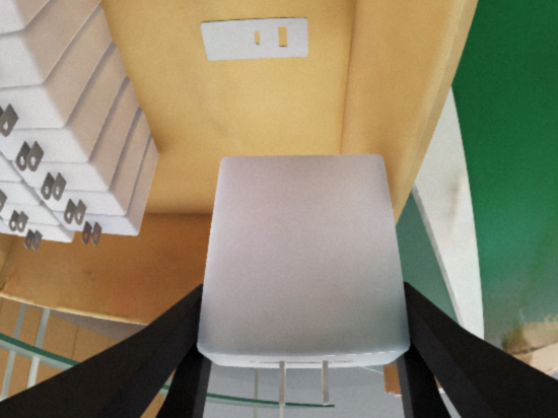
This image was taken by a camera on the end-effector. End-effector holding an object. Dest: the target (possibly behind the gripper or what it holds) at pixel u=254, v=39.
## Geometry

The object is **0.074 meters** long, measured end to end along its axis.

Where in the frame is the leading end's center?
(302, 178)
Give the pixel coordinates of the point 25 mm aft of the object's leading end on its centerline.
(303, 243)
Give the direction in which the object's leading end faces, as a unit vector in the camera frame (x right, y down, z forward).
[0.01, -0.76, 0.65]
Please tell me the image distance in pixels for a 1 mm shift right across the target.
2.1
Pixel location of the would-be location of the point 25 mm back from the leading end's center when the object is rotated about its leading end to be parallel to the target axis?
(303, 243)
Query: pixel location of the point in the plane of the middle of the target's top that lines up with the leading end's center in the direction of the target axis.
(299, 48)
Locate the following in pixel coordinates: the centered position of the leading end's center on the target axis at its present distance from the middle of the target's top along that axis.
(238, 168)
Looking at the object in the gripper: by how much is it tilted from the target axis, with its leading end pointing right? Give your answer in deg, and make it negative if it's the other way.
0
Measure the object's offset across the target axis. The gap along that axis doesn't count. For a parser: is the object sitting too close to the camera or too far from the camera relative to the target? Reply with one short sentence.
It is too far from the camera.
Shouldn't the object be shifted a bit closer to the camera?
Yes
